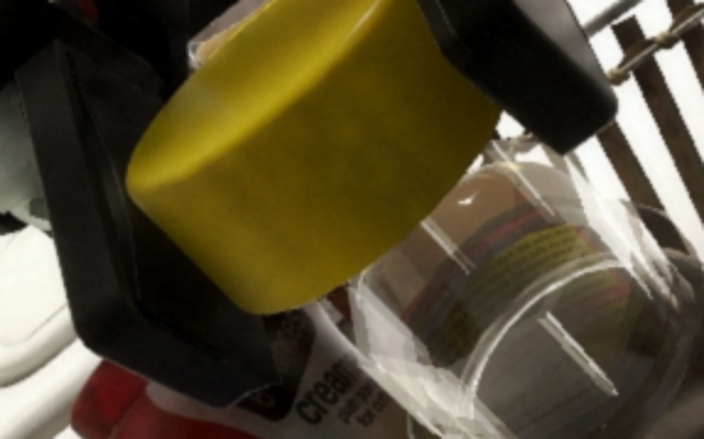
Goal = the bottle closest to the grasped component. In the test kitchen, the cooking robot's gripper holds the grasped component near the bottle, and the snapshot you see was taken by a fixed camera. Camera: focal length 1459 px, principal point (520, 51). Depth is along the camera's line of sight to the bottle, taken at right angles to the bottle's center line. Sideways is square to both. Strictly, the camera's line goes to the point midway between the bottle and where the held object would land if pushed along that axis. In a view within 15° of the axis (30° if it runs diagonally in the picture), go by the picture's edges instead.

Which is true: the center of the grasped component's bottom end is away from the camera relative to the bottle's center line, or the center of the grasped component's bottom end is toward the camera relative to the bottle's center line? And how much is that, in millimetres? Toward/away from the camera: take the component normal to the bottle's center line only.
away, 7.1 mm
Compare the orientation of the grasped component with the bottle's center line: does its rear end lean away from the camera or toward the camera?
away
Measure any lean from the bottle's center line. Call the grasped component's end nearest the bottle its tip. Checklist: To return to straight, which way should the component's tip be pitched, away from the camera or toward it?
The tip should be pitched 13.7° away from the camera.
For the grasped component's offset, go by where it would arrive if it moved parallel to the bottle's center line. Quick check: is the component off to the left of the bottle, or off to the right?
It's off to the left.
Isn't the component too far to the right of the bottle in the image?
No
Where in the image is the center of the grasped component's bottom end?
(371, 179)
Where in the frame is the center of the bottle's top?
(467, 251)
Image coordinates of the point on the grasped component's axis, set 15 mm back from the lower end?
(267, 67)
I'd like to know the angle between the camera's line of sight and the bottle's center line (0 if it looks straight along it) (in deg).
52.3 deg
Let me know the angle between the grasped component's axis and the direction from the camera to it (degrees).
70.6 deg
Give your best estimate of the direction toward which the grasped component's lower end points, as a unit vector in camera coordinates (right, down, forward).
[0.61, 0.72, 0.33]
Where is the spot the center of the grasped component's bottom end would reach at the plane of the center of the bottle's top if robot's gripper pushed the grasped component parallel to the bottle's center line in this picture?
(423, 233)
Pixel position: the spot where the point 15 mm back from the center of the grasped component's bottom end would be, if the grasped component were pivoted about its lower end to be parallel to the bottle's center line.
(275, 79)
